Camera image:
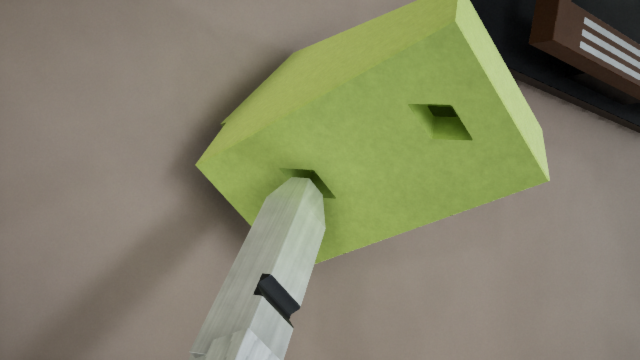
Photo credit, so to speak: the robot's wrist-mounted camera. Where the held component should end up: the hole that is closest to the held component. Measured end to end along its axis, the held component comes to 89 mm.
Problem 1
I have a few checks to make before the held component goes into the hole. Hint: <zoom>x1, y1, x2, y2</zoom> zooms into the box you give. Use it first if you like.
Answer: <zoom>150, 110, 390, 350</zoom>
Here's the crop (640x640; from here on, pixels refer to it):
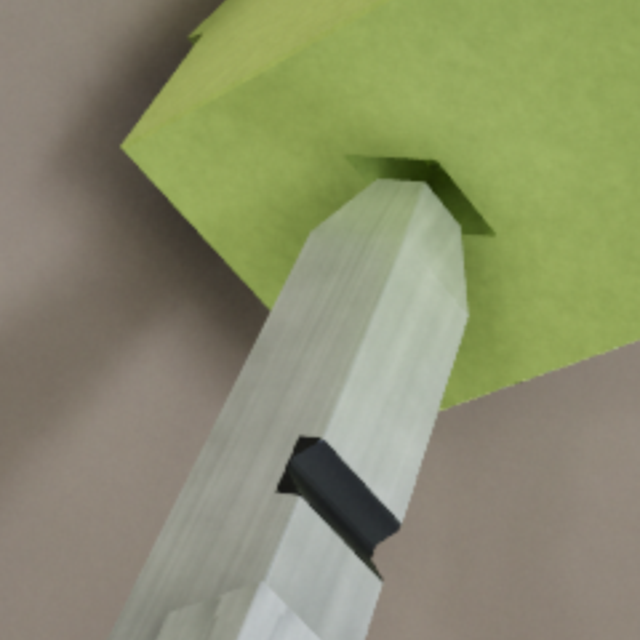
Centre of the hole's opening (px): (420, 195)
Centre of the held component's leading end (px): (419, 202)
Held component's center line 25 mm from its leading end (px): (352, 367)
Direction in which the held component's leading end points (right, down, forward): [0.21, -0.56, 0.80]
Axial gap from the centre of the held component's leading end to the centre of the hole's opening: 3 mm
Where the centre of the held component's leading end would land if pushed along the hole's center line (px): (426, 184)
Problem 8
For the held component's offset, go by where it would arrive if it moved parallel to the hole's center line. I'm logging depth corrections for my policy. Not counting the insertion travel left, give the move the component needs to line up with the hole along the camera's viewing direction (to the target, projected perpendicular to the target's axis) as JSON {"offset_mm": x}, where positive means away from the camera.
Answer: {"offset_mm": 2}
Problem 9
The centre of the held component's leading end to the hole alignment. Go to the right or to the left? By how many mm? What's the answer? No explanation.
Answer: 0 mm
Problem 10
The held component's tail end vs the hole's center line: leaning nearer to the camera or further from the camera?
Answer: Nearer
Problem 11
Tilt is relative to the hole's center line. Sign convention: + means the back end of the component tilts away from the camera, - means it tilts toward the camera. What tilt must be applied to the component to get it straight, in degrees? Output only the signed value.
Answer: +3
